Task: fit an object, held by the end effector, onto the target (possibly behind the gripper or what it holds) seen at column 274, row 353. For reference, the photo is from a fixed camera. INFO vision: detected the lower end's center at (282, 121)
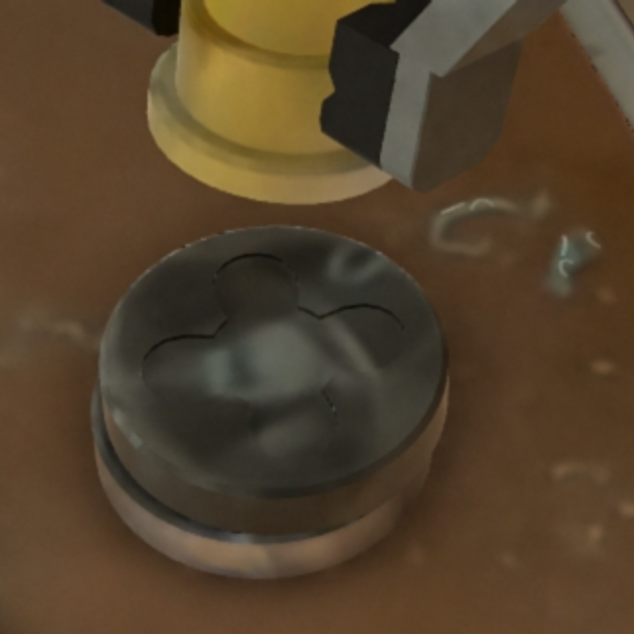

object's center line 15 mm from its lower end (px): (293, 20)
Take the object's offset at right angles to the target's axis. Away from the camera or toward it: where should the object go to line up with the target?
Away from it
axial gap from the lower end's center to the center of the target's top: 54.7 mm
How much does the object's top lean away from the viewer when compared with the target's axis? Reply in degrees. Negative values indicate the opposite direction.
11
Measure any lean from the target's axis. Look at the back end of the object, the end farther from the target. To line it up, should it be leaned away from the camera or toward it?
Toward it
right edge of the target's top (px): (449, 347)
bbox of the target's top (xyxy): [98, 222, 447, 494]
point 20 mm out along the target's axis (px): (270, 260)
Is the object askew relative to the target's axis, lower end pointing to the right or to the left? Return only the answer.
left
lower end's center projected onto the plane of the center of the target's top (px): (290, 391)
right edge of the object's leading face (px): (417, 129)
